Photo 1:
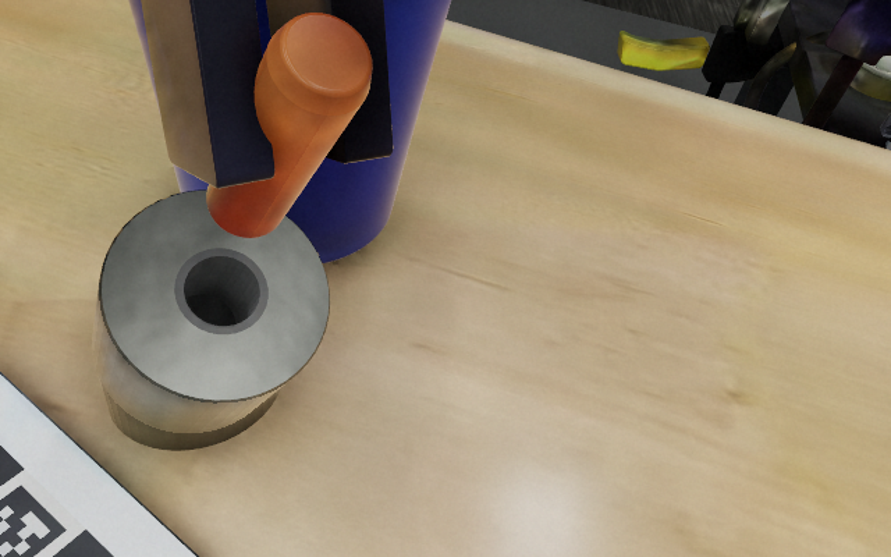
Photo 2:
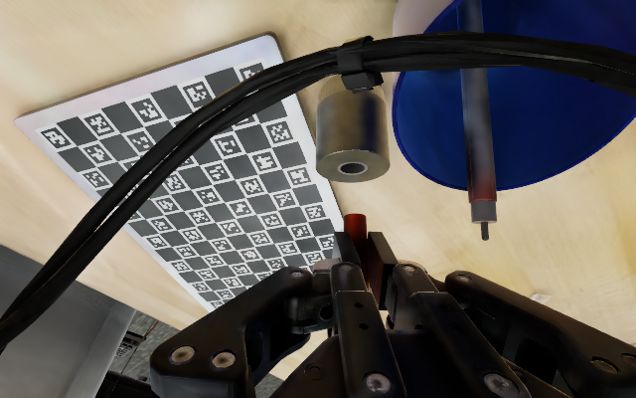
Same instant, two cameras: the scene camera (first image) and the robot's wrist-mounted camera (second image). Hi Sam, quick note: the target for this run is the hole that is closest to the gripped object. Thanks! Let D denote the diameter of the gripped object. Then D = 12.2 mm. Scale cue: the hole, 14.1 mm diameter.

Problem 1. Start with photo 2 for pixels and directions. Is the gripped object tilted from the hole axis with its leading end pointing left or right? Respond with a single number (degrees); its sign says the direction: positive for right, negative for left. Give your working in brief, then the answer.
Leading end at [354, 216]
10 mm back along its center line: [355, 234]
If it were straight, that would be at [355, 234]
The difference has a component of 0.0 px left
At about 1.92 px/mm, that's 0.0 / 1.92 = 0.0 mm
Its rear end leans asin(0.0 / 10) = 0° that way
So: 0
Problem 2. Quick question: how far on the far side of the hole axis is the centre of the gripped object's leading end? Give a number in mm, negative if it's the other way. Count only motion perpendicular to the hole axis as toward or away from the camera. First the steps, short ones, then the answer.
Photo 2: leading end at [354, 216], hole at [352, 168]
Photo 1: leading end at [245, 203], hole at [222, 290]
Let g be the gap along the axis, d the offset away from photo 2's camera, and s the offset to the right in photo 2
s ≈ 0.5 mm
In photo 2 it looks 25.3 mm out along the axis: 0.9 g + 0.43 d = 25.3
In photo 1 it looks -3.7 mm across the axis (right is positive): 0.83 d + 0.56 s = -3.7
Solving: g = 30.4 mm, d = -4.8 mm
So: -4.8
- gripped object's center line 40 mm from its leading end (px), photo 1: [321, 63]
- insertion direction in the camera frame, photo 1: [-0.43, 0.32, 0.84]
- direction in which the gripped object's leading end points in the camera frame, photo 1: [-0.44, 0.31, 0.84]
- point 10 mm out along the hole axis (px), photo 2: [352, 184]
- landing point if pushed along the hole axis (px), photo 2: [353, 164]
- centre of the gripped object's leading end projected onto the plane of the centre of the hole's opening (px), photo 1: [212, 267]
